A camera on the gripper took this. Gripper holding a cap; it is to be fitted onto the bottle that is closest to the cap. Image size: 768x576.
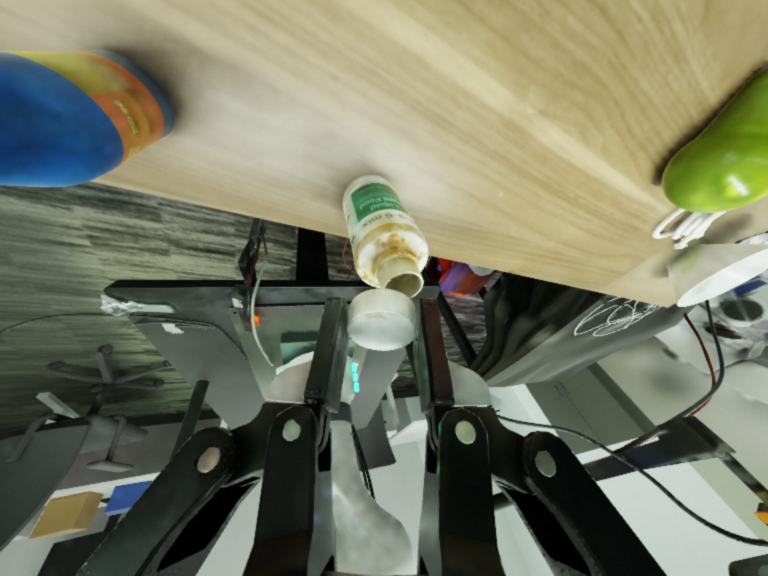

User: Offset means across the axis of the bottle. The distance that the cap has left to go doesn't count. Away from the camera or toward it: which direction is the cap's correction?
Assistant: Away from the camera.

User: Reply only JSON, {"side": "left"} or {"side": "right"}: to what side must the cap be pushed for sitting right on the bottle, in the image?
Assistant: {"side": "right"}

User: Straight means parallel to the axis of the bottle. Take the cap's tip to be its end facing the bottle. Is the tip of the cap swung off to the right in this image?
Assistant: Yes.

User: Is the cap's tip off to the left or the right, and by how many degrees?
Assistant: The right, 14°

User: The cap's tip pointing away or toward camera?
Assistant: away
